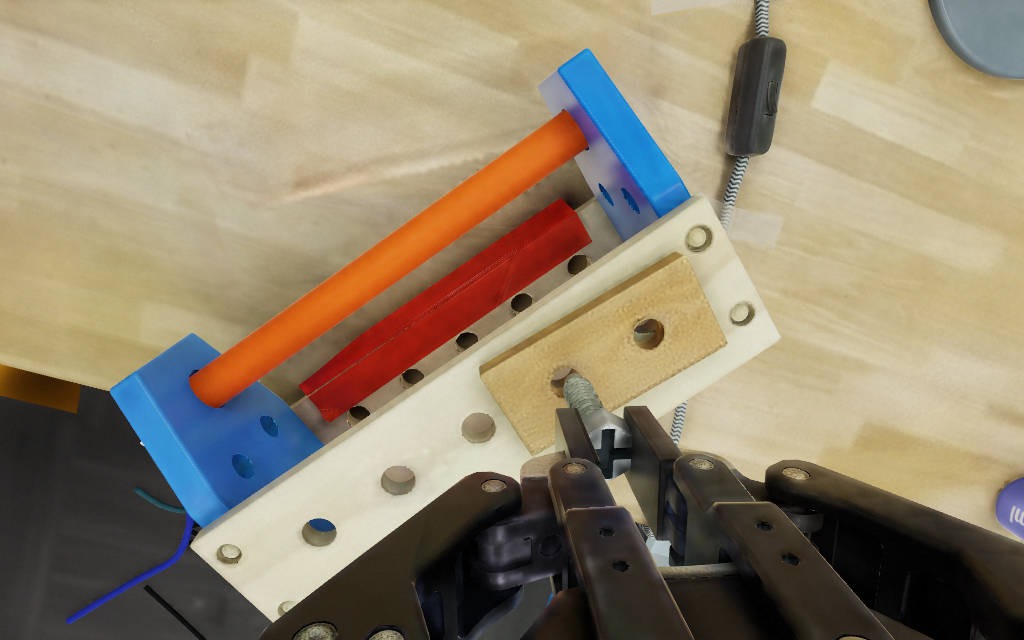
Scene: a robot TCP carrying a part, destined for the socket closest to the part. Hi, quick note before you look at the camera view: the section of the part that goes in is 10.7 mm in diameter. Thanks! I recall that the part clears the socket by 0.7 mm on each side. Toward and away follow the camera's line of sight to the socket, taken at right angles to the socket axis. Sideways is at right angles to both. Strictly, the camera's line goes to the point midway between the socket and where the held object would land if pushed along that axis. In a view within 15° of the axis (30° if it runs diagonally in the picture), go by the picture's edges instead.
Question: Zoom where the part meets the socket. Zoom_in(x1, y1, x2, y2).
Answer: zoom_in(520, 320, 630, 430)
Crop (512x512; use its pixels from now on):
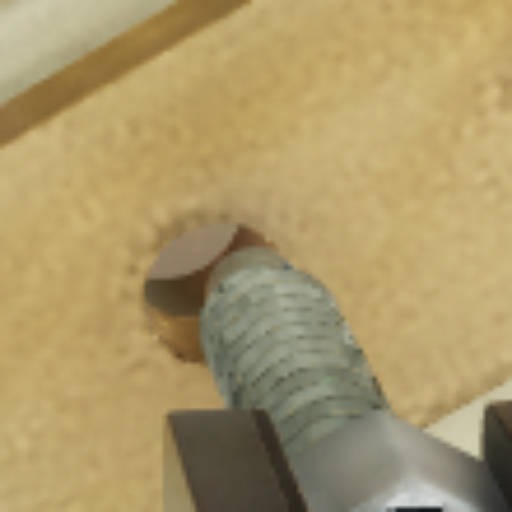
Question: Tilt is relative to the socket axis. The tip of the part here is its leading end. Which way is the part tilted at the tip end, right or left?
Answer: Right
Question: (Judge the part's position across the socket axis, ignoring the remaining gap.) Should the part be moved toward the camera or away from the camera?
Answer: away from the camera
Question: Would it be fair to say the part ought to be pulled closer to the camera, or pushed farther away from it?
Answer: pushed
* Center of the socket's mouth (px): (217, 294)
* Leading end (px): (250, 286)
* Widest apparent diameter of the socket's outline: 147 px
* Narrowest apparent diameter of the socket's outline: 133 px
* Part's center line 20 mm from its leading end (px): (301, 397)
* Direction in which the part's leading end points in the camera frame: [-0.08, -0.30, 0.95]
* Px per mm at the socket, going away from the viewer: 11.0
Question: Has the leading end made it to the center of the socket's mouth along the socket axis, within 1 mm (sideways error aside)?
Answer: No
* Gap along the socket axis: 5.4 mm
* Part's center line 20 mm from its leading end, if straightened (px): (309, 392)
